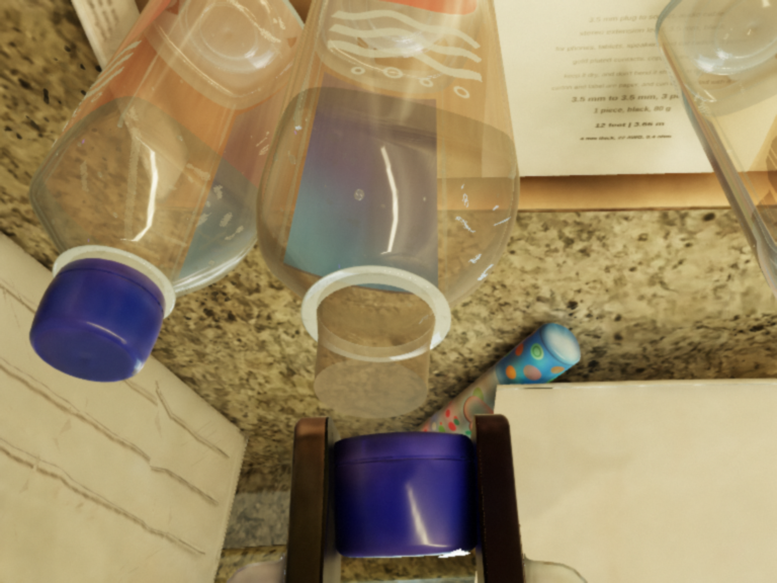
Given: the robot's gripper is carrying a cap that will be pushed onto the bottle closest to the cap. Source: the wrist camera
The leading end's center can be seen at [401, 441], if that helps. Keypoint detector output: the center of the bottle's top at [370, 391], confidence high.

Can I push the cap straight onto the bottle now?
Not yet. Tilt the cap's tail end 5 degrees to the left and 19 degrees nearer to the camera, pivoting on its leading end. Move the cap 7.1 mm to the left and 11.2 mm nearer to the camera. Then slide it straight on.
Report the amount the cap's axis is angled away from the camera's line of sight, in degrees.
82
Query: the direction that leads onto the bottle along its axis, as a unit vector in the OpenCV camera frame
[0.04, -0.76, 0.65]
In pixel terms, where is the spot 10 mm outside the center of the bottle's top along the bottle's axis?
[366, 436]
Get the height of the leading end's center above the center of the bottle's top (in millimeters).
5.1
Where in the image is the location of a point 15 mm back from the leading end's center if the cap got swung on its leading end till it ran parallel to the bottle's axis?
[399, 512]
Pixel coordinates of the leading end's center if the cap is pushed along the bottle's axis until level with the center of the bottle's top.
[402, 420]
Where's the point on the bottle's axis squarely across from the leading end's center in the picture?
[368, 413]
